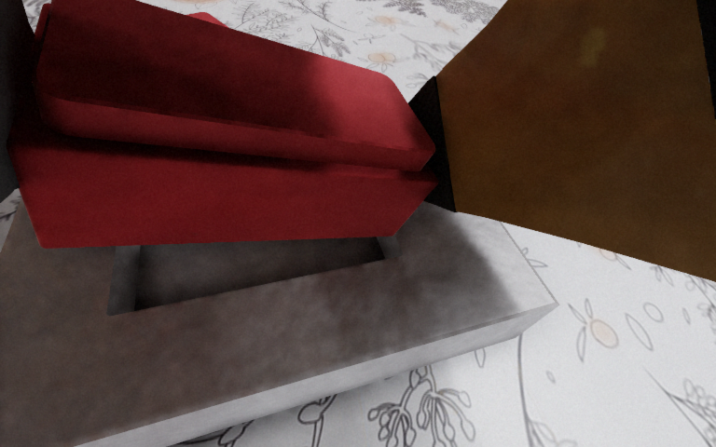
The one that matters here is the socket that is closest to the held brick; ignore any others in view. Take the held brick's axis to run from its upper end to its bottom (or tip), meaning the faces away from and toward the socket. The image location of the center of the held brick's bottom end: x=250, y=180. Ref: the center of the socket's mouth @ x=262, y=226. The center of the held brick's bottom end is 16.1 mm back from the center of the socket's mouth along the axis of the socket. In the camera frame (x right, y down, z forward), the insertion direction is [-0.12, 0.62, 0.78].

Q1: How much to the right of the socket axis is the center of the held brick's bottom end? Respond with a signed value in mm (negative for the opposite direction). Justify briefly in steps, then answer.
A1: Bottom at x=250, y=180, socket at x=262, y=226
Gap along the axis ≈ 16.1 mm
Pushed straight in, it lands at x=259, y=226
Its miss has a component of 3.7 px to the left
Scale that way ≈ 4.12 px/mm
Offset = 3.7 / 4.12 = 0.9 mm
=> -0.9

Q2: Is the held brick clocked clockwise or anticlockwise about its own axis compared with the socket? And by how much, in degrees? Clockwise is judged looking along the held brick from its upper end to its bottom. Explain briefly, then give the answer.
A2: Across its bottom, its midline runs from x=52, y=168 to x=371, y=187
Matched to the socket, that would run from x=54, y=159 to x=373, y=193
So it's rolled about 4° anticlockwise
=> anticlockwise, 4°

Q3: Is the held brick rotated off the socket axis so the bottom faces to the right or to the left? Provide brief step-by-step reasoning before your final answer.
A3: Bottom at x=250, y=180
20 mm back along its center line: x=275, y=101
If it were straight, that would be at x=234, y=95
The difference has a component of 39.0 px to the right
At about 6.01 px/mm, that's 39.0 / 6.01 = 6.5 mm
Its upper end leans asin(6.5 / 20) = 19° that way, so its bottom points to the left
=> left

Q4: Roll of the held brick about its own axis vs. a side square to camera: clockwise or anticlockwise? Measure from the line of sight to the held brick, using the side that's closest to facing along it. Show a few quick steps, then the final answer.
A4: Across its bottom, its midline runs from x=52, y=168 to x=371, y=187
Square to the camera, that would run from x=76, y=124 to x=380, y=222
So it's rolled about 21° anticlockwise
=> anticlockwise
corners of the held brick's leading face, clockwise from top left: x=63, y=107, x=352, y=147, x=394, y=236, x=38, y=249
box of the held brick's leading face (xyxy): [38, 107, 394, 249]
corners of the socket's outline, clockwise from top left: x=123, y=197, x=364, y=167, x=404, y=255, x=105, y=317
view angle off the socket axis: 39°
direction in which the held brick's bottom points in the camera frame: [-0.43, 0.60, 0.67]
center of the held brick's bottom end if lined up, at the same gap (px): x=254, y=180
